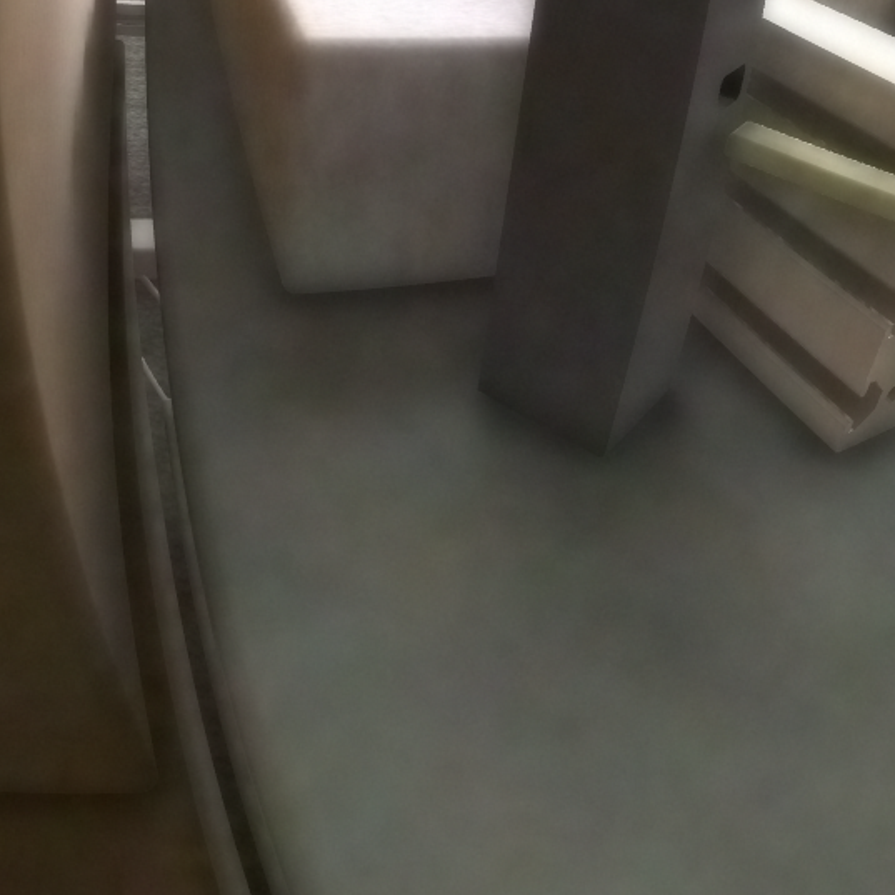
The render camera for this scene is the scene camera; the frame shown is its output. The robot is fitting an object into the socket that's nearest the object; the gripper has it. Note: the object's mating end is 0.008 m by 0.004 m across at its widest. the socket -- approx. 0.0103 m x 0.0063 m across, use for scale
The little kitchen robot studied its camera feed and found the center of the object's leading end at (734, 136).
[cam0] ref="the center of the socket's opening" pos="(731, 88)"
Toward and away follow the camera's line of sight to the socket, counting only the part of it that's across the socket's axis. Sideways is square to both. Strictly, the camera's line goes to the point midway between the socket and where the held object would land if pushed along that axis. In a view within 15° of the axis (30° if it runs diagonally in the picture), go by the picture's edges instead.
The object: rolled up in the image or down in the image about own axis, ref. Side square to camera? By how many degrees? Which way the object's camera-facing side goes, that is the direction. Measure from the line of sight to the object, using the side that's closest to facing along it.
down, 26 degrees
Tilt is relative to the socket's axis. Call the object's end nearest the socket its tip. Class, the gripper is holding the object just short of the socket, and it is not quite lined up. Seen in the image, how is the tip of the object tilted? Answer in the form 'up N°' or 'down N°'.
up 3°
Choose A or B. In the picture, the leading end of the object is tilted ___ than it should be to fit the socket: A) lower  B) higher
B
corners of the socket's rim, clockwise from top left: (722, 78), (746, 62), (739, 98), (714, 116)
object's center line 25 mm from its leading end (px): (882, 193)
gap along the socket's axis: 0.28 cm
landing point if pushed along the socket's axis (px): (718, 131)
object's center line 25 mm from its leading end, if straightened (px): (885, 184)
